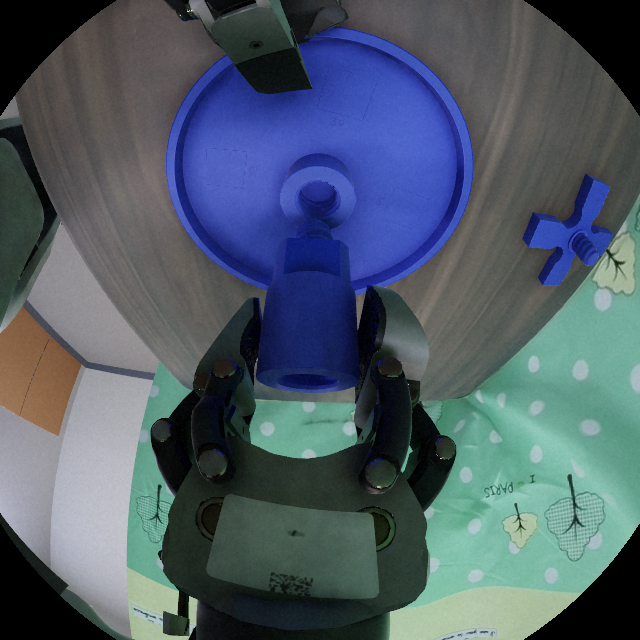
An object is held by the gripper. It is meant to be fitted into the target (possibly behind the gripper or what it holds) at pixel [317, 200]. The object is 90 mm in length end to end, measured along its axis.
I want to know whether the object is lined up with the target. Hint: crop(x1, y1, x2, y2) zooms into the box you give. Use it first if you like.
crop(170, 100, 420, 350)
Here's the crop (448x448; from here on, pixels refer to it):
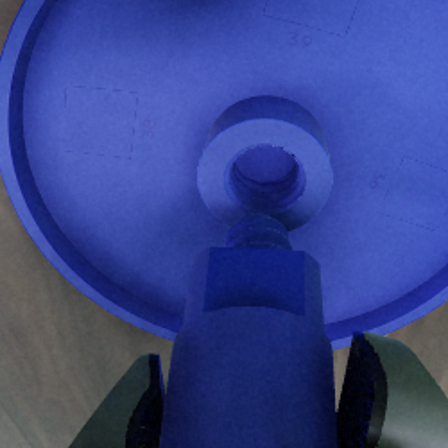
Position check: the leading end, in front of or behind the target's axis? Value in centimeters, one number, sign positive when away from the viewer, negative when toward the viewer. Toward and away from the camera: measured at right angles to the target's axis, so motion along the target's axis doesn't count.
1.71
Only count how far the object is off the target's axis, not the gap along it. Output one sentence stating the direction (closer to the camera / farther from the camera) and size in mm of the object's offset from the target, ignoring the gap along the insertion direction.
The object is 17.1 mm farther from the camera.
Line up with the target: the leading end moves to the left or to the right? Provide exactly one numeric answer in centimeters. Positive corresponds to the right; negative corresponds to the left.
0.12
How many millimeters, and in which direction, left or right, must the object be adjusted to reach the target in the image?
1.2 mm, right
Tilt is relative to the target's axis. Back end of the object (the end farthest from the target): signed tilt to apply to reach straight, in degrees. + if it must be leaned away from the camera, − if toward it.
-9°
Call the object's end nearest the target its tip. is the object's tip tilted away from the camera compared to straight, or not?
no
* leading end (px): (258, 231)
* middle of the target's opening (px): (265, 179)
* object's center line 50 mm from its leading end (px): (252, 358)
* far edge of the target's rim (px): (263, 213)
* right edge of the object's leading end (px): (285, 233)
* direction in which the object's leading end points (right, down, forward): [0.02, -0.88, 0.47]
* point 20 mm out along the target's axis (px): (263, 210)
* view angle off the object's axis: 42°
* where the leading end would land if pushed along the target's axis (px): (258, 223)
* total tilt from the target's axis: 9°
